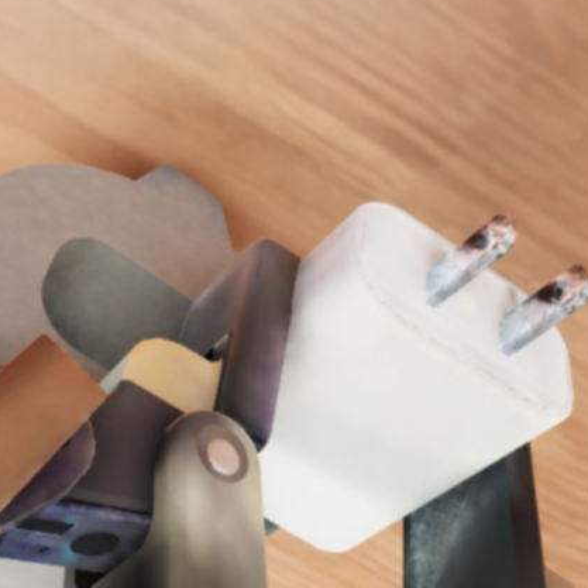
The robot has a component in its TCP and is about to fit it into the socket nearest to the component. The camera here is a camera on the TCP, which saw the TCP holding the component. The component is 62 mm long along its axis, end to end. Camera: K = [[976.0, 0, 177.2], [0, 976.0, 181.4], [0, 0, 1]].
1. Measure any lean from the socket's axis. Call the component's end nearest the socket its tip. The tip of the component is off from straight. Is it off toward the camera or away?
away

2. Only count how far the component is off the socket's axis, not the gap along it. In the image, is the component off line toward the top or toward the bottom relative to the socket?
Toward the bottom
